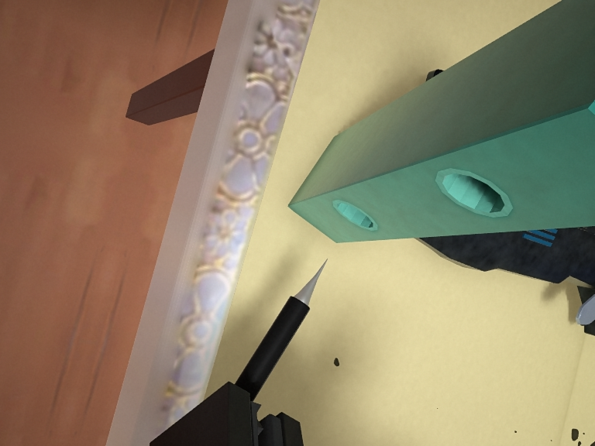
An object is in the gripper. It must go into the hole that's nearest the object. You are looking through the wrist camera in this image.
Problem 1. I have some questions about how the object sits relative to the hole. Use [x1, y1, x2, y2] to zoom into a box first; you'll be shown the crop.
[240, 160, 440, 360]
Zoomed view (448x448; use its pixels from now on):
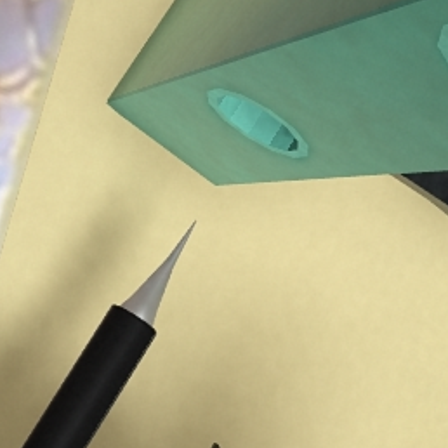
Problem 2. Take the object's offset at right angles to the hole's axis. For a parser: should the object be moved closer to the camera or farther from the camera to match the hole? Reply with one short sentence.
It should be moved farther from the camera.
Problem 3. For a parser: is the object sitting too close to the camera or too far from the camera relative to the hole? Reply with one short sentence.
It is too close to the camera.
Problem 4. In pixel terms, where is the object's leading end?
(196, 220)
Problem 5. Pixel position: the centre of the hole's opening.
(257, 123)
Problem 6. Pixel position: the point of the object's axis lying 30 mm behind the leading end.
(62, 435)
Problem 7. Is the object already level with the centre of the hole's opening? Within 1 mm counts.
no
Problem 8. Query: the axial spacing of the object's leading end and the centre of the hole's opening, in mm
15.5 mm
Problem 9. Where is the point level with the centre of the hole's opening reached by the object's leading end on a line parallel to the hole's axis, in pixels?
(261, 117)
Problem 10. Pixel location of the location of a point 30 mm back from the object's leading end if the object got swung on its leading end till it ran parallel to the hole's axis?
(60, 434)
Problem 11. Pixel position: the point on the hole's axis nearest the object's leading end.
(193, 224)
